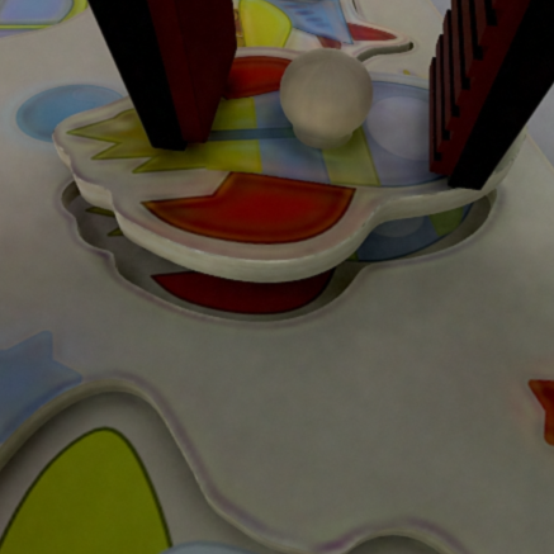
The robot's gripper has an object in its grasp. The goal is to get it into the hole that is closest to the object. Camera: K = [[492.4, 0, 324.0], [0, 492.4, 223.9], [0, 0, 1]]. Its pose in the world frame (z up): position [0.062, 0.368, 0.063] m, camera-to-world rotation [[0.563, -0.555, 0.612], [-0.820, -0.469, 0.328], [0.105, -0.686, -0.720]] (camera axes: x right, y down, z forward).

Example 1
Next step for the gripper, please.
Swing the object's tail end 4° away from the camera, pivoting on its bottom. Shift the object 1.0 mm left and 0.8 mm toward the camera. Then guide it straight in.
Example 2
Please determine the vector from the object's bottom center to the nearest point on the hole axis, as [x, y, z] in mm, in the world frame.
[-1.2, 0.4, 0.0]
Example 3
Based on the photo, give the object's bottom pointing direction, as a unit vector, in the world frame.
[0.07, 0.02, -1.00]
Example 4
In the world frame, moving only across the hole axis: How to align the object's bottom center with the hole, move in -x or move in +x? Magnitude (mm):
-x, 1.2 mm
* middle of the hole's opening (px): [291, 195]
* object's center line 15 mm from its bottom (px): [305, 69]
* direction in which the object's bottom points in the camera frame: [-0.08, 0.64, 0.77]
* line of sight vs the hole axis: 47°
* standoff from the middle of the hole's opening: 8.1 mm
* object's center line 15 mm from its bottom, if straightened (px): [308, 65]
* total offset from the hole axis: 1.2 mm
